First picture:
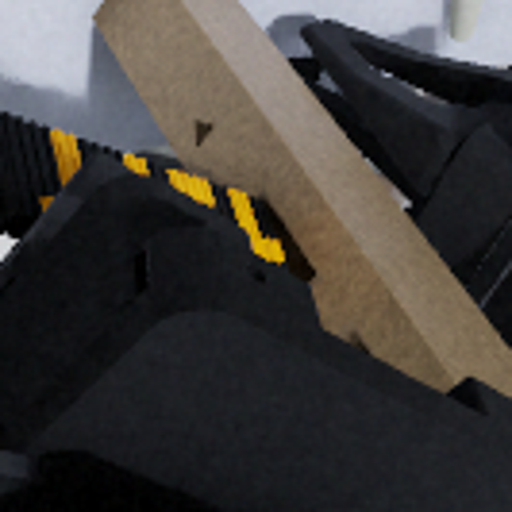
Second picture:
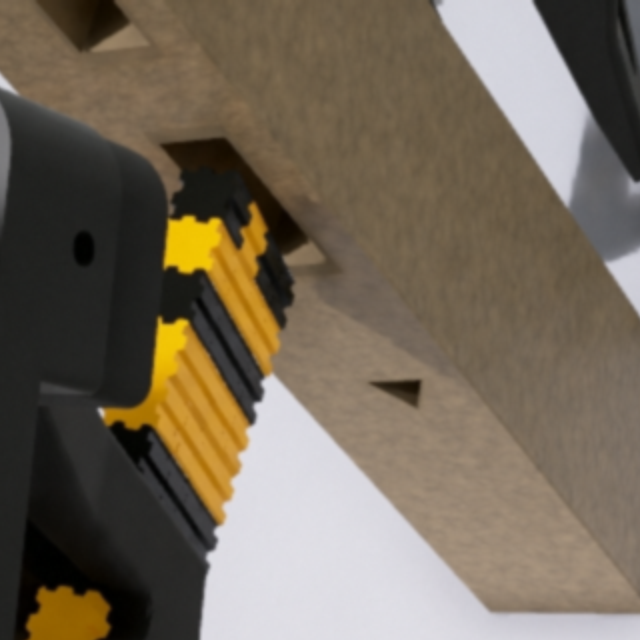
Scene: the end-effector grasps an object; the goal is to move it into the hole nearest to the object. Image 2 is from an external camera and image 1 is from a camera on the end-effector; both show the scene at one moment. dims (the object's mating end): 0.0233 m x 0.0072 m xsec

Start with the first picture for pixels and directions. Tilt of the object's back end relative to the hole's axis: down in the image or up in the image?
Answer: Up

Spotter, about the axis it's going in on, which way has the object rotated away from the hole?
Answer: Clockwise

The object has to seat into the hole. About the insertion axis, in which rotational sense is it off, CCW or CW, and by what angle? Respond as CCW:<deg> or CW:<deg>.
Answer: CW:13

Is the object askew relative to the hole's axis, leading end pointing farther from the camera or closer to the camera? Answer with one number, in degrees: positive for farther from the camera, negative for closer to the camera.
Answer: 1

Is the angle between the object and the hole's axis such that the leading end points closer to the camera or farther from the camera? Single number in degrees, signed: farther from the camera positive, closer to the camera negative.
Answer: 1

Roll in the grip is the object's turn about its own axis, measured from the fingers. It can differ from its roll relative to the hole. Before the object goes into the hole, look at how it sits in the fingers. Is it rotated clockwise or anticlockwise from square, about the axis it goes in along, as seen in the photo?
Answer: It's rotated clockwise from square.

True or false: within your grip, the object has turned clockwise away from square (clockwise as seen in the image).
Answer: True
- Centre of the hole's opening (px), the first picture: (278, 247)
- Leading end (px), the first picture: (269, 249)
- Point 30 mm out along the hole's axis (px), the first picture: (185, 228)
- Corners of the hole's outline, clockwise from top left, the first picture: (265, 196), (317, 273), (292, 301), (242, 223)
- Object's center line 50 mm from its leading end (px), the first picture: (106, 202)
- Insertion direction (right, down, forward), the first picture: [0.72, 0.25, 0.65]
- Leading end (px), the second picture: (241, 223)
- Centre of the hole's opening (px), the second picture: (245, 204)
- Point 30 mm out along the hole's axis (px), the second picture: (177, 433)
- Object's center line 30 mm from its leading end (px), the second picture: (165, 457)
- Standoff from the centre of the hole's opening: 3 mm
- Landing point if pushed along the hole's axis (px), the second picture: (248, 202)
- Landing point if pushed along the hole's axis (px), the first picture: (278, 250)
